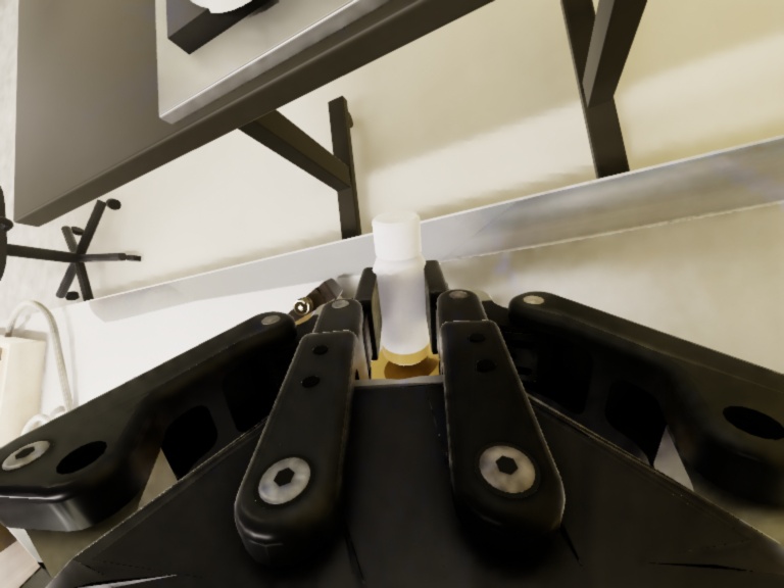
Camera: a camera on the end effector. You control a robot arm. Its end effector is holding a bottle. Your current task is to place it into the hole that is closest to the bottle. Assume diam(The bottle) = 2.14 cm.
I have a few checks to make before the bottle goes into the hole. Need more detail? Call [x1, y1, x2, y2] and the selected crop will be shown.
[220, 110, 520, 410]
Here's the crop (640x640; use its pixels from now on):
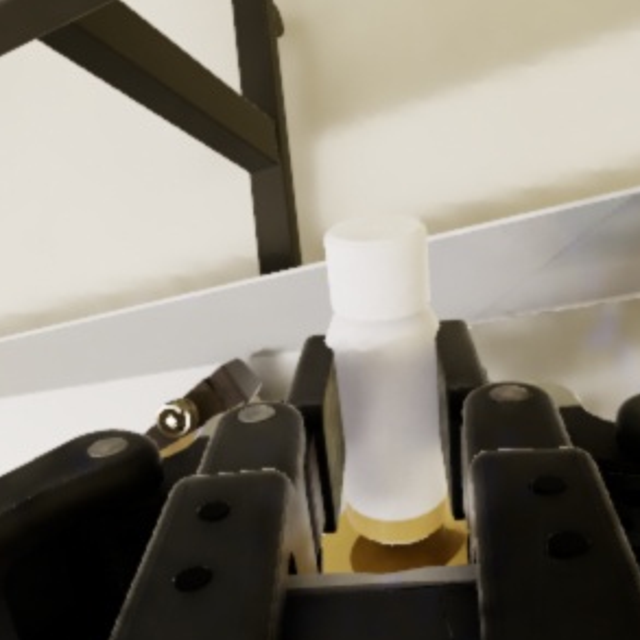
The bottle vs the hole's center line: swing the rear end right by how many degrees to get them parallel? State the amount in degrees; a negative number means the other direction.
-14
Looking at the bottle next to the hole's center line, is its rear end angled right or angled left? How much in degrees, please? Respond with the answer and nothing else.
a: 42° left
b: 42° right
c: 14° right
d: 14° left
c
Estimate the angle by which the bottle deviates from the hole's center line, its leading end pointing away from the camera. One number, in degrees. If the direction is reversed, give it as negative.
7
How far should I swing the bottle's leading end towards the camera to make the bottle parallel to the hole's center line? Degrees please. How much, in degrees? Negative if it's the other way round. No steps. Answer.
7
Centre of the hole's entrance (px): [407, 541]
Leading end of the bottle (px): [398, 515]
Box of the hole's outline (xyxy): [349, 502, 467, 586]
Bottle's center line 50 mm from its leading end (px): [380, 298]
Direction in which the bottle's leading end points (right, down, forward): [0.09, 0.87, 0.49]
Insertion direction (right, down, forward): [0.34, 0.85, 0.40]
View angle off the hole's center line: 54°
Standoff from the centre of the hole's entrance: 7 mm
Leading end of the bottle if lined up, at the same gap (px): [397, 516]
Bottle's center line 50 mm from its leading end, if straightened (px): [312, 306]
